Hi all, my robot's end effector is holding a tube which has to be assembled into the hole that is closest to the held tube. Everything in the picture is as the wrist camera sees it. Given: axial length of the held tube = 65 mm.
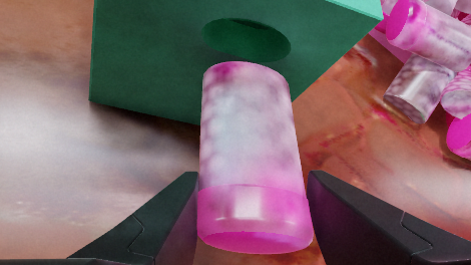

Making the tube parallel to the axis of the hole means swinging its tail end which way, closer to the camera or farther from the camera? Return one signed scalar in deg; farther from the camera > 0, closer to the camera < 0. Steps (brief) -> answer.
If it were straight, the tube would be seen about 55° from end-on
It's seen about 48° from end-on
Its tail end leans 55 - 48 = 7° closer to the camera, so its leading end points farther from the camera
=> 7
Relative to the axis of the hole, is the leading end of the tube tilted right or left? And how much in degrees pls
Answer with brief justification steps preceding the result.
Leading end at (247, 79)
50 mm back along its center line: (255, 199)
If it were straight, that would be at (244, 204)
The difference has a component of 10.5 px right
At about 3.1 px/mm, that's 10.5 / 3.1 = 3.4 mm
Its tail end leans asin(3.4 / 50) = 4° that way, so its leading end points left
=> left, 4°
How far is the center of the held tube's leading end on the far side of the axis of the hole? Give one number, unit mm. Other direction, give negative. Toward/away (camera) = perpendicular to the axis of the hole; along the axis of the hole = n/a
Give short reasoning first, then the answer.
Leading end at (247, 79), hole at (248, 40)
Gap along the axis ≈ 11.9 mm
Pushed straight in, it lands at (248, 55)
Its miss has a component of 15.4 px farther from the camera
Scale that way ≈ 1.66 px/mm
Offset = 15.4 / 1.66 = 9.3 mm
=> 9.3
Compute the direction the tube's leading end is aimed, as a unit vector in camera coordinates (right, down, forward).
[0.00, -0.84, 0.55]
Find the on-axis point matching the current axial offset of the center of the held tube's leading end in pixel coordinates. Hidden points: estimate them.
(247, 65)
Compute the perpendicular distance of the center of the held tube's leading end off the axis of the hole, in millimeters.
9.2 mm
